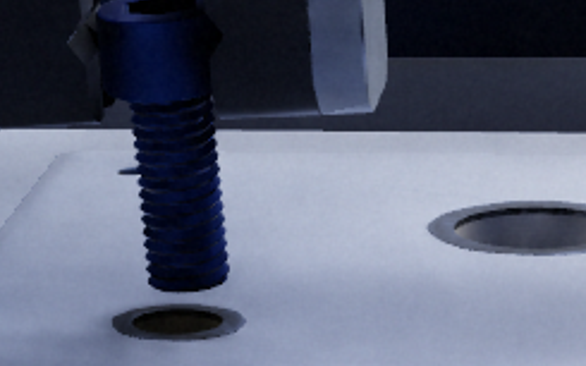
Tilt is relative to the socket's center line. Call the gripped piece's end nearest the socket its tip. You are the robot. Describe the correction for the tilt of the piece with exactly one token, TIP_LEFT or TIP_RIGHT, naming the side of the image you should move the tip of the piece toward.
TIP_LEFT
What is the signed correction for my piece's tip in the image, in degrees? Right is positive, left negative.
-4°
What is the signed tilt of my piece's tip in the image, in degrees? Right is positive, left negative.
4°
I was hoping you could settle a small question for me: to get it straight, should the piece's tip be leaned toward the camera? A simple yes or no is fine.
Yes
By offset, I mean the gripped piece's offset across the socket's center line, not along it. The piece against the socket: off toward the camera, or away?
away
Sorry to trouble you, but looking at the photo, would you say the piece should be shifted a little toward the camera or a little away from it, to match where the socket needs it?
toward
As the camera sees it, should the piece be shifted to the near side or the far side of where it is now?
the near side
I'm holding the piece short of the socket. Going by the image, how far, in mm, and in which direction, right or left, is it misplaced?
1.2 mm, right
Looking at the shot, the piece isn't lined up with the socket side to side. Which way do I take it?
Left
